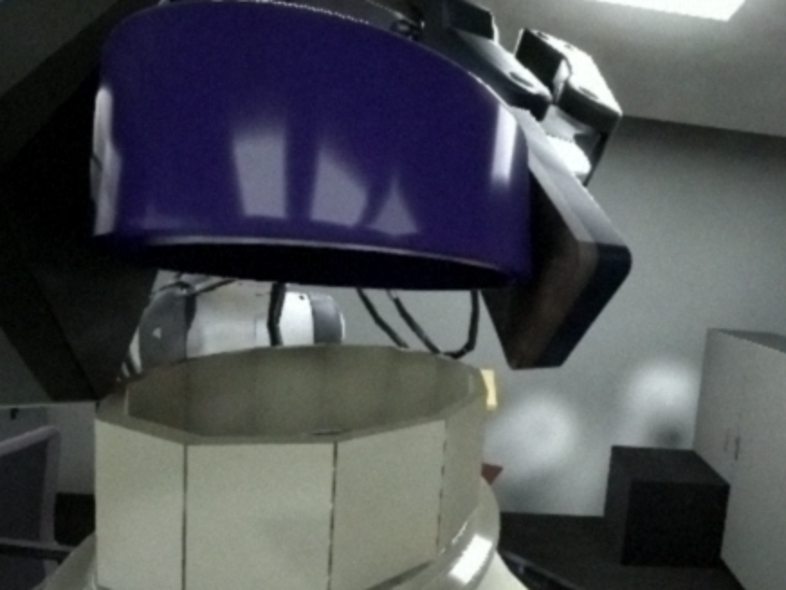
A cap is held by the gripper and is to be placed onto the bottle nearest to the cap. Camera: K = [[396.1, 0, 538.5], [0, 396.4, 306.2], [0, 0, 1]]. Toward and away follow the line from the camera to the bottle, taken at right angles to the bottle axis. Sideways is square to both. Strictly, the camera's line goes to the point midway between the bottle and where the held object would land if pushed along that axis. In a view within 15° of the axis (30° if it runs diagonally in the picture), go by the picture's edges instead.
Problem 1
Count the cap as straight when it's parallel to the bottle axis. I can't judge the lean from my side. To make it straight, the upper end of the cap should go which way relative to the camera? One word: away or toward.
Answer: toward
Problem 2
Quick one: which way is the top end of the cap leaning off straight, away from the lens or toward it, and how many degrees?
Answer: Away from the lens, 9°
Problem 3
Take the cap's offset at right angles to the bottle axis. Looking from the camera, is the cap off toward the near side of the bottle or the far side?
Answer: Far side
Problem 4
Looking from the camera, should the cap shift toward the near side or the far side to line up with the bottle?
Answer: Near side
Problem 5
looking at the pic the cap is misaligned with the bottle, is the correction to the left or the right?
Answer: to the left
